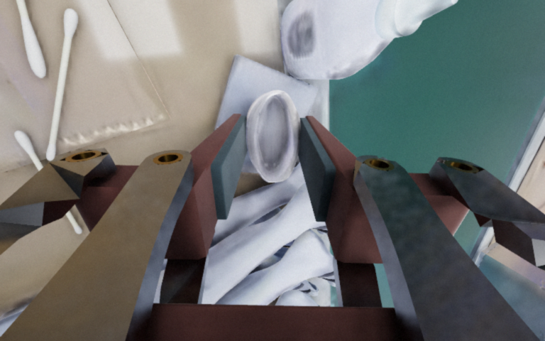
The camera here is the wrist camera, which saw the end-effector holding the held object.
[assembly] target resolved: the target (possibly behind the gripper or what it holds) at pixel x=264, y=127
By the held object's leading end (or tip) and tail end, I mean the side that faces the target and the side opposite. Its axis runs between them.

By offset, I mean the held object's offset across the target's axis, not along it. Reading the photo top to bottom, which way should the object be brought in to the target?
Toward the bottom
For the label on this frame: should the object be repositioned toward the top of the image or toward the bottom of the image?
Bottom
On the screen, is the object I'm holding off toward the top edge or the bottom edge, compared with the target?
top
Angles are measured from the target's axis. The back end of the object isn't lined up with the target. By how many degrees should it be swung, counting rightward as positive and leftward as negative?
+12°
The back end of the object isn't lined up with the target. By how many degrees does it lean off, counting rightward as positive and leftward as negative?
-12°
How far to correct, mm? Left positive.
-3.9 mm
